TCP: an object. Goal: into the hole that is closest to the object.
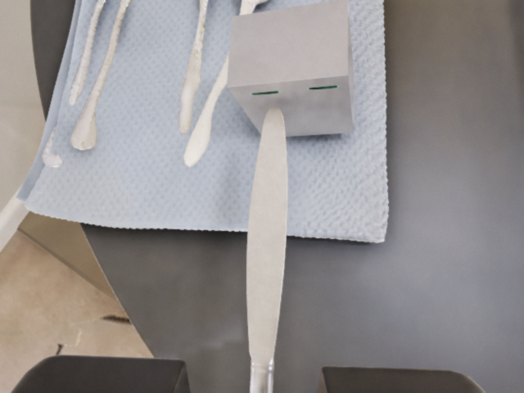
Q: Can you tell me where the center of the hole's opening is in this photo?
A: (265, 93)
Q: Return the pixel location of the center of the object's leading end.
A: (274, 107)
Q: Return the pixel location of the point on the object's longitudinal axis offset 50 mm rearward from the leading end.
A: (270, 207)
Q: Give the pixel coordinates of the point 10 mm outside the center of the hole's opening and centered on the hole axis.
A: (264, 112)
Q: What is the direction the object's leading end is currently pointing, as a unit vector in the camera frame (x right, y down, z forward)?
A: [0.05, -0.97, 0.25]
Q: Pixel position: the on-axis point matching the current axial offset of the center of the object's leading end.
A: (264, 101)
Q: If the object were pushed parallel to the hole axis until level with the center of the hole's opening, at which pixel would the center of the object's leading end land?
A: (274, 99)
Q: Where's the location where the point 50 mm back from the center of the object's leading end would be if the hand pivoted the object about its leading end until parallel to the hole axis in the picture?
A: (269, 208)
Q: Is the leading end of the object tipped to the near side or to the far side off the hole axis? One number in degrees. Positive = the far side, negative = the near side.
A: 1
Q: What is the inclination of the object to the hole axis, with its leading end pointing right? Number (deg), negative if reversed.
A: 0
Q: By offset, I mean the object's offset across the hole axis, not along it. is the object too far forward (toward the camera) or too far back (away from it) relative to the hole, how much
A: too far back, 5.3 mm
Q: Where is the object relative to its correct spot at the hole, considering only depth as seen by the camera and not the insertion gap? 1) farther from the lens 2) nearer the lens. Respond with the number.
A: 1
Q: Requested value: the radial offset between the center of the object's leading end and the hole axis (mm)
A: 7.2 mm
